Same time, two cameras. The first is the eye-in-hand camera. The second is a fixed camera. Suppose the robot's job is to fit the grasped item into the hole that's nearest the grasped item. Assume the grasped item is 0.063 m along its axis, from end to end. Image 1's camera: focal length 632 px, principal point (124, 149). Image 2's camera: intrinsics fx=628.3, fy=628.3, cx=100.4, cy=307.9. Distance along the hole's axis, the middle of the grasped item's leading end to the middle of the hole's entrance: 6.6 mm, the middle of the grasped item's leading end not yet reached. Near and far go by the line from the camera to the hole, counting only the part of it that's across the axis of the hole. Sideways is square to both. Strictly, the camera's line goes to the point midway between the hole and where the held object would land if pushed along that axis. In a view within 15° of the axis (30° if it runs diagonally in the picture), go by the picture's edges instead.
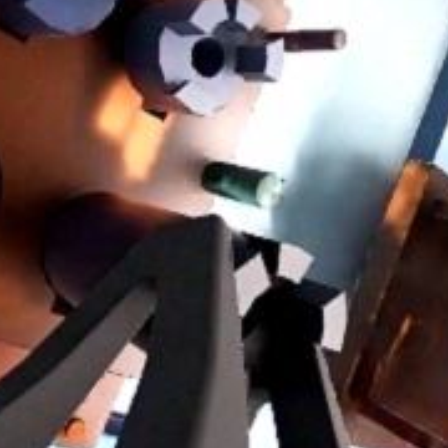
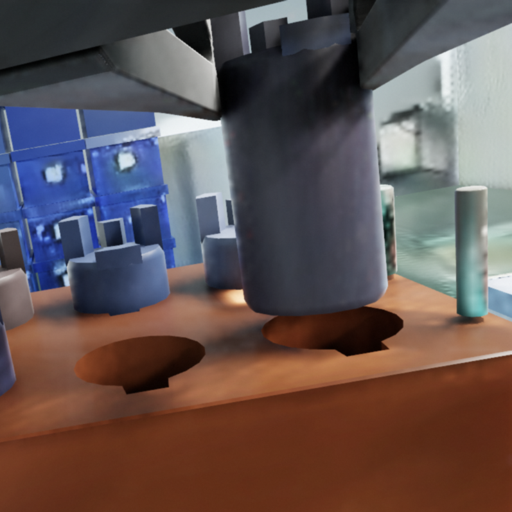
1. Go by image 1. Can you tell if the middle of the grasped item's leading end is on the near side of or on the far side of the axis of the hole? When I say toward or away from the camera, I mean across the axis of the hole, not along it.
near side

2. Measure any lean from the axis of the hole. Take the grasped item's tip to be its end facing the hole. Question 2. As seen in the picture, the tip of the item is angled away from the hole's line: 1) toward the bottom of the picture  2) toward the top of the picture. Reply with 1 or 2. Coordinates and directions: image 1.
1

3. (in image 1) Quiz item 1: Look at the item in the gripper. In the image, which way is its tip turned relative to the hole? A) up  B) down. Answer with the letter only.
B
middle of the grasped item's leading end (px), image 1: (97, 249)
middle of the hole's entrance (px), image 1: (91, 256)
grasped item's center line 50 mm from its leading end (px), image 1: (230, 310)
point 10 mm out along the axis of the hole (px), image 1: (110, 267)
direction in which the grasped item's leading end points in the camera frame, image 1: [-0.50, -0.08, 0.86]
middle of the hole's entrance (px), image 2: (335, 327)
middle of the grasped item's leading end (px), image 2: (314, 298)
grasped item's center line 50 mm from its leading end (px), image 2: (288, 58)
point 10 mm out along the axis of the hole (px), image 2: (332, 283)
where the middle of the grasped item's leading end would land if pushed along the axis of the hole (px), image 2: (316, 326)
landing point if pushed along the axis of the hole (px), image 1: (85, 242)

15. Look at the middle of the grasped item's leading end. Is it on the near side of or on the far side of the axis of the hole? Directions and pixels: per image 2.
far side

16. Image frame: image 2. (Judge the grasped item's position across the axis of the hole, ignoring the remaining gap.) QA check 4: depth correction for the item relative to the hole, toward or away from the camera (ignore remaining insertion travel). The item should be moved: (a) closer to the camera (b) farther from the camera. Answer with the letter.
a
